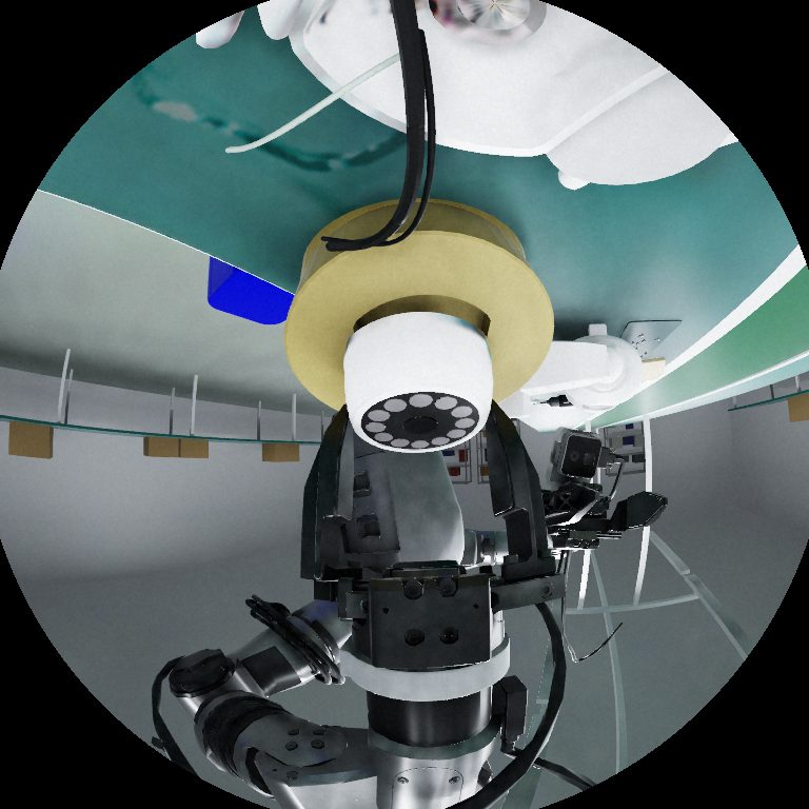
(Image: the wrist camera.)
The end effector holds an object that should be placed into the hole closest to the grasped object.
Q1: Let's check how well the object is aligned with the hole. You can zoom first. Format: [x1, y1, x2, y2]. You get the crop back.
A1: [270, 220, 550, 500]
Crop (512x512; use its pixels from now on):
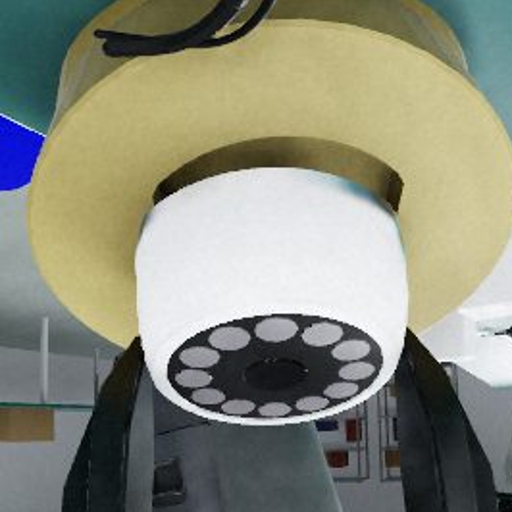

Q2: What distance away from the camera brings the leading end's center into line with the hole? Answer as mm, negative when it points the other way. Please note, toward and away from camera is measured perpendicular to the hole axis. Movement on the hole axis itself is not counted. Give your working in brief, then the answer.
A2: Leading end at [269, 282], hole at [279, 256]
Gap along the axis ≈ 8.3 mm
Pushed straight in, it lands at [267, 259]
Its miss has a component of 1.9 px away from the camera
Scale that way ≈ 2.31 px/mm
Offset = 1.9 / 2.31 = 0.8 mm
So: -0.8
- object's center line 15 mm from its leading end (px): [272, 327]
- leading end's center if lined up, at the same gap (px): [281, 278]
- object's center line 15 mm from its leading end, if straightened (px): [273, 327]
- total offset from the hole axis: 3.6 mm
